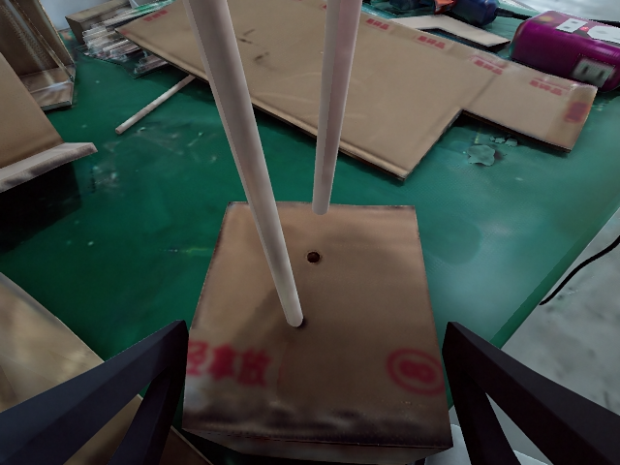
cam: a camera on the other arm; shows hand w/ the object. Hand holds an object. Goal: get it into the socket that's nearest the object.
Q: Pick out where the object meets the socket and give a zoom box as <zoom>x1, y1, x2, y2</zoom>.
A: <zoom>190, 70, 440, 320</zoom>
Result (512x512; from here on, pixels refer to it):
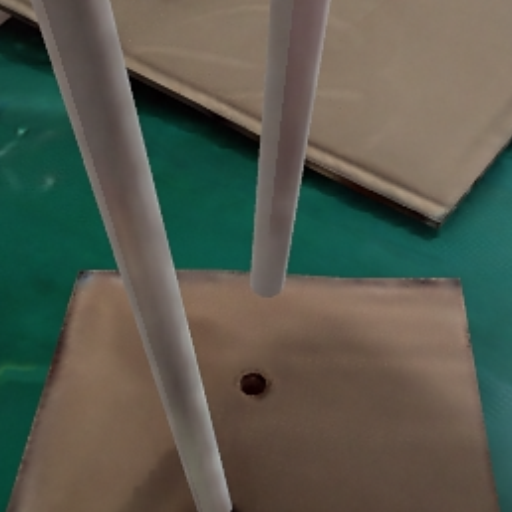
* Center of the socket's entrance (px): [252, 384]
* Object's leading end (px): [266, 284]
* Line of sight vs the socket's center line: 35°
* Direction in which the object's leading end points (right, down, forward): [-0.03, 0.41, 0.91]
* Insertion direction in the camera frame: [0.03, 0.63, 0.77]
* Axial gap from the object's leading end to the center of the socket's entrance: 22.9 mm
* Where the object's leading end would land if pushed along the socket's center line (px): [267, 380]
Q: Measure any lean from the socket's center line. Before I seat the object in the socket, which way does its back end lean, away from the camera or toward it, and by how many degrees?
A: Toward the camera, by 15 degrees.
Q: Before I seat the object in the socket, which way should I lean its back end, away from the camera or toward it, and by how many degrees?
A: Away from the camera, by 15 degrees.
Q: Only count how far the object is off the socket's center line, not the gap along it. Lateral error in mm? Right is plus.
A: 2.3 mm
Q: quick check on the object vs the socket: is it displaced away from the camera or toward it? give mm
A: away from the camera, 0.7 mm
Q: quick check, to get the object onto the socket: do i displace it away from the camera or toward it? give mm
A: toward the camera, 0.7 mm
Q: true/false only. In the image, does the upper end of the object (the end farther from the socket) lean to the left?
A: false
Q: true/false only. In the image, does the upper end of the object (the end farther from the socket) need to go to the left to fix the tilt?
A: true
